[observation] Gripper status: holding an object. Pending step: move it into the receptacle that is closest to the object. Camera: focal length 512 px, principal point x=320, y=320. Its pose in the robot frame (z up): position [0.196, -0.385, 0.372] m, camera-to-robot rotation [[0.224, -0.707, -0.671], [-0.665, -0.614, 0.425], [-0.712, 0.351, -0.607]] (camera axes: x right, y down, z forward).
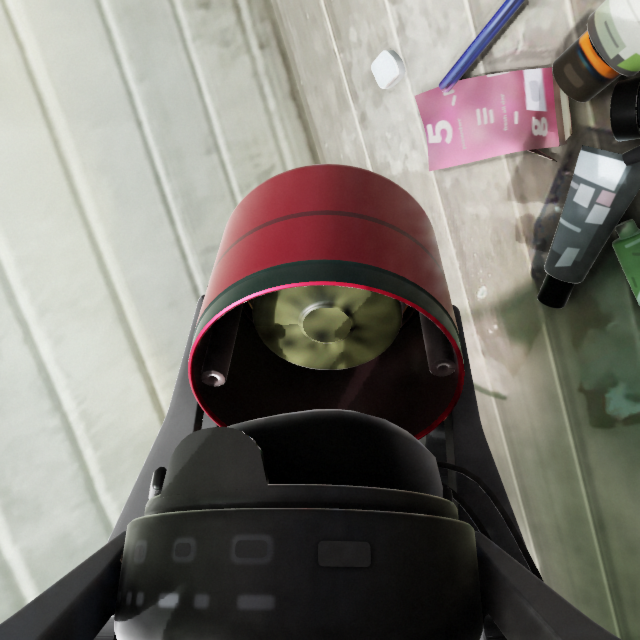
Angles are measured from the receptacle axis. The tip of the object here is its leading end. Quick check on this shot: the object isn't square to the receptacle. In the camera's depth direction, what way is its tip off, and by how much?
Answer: Toward the camera, 20°
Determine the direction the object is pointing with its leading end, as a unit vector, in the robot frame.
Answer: [0.33, 0.73, -0.60]
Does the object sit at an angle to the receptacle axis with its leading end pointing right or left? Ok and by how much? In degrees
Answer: 1 degree left
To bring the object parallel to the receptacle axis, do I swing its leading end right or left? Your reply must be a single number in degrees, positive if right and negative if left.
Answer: 1
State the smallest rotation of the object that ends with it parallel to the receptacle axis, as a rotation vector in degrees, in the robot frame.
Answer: [-5, 13, 14]
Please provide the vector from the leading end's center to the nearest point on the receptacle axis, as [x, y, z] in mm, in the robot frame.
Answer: [-0.2, -0.4, -0.4]
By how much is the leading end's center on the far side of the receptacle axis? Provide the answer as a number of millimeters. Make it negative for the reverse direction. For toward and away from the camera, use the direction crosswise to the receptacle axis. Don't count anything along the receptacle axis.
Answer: 0
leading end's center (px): x=322, y=427
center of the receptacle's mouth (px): x=325, y=387
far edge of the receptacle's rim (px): x=322, y=459
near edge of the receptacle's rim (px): x=328, y=285
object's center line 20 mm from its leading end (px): x=321, y=523
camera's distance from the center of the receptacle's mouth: 12.3 cm
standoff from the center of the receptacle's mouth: 11 mm
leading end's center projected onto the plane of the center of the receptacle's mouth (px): x=323, y=387
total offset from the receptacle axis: 1 mm
